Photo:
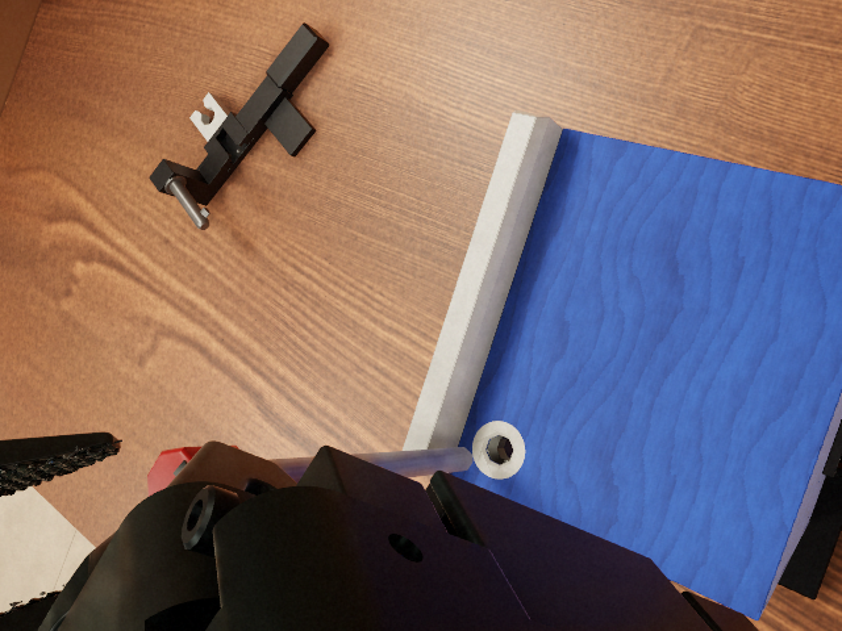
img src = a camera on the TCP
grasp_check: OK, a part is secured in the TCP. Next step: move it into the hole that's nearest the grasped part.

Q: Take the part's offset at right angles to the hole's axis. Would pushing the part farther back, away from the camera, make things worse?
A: Yes

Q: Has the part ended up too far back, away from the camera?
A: Yes

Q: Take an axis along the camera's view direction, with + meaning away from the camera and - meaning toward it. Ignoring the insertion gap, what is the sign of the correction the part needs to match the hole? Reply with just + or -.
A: -

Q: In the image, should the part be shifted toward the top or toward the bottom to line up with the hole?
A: Toward the top

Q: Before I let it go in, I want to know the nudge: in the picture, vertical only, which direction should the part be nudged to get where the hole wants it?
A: Up

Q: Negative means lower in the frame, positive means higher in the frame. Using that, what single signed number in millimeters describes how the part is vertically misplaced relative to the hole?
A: -1.4 mm
